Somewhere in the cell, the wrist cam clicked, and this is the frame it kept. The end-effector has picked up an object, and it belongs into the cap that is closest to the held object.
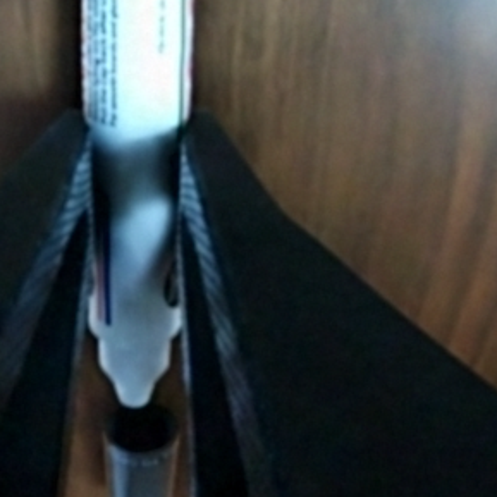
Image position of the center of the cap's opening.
(141, 426)
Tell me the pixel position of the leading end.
(134, 416)
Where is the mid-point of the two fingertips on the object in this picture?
(137, 142)
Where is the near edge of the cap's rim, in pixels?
(141, 450)
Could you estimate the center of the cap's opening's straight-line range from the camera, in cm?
13.6 cm
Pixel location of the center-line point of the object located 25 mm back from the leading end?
(134, 331)
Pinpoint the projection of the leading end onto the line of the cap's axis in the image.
(141, 415)
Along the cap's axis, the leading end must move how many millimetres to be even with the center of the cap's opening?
4.0 mm
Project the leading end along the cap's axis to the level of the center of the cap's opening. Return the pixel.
(134, 428)
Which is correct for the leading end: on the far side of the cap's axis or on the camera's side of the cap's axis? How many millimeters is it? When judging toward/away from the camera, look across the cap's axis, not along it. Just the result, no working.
0.5 mm to the camera's side
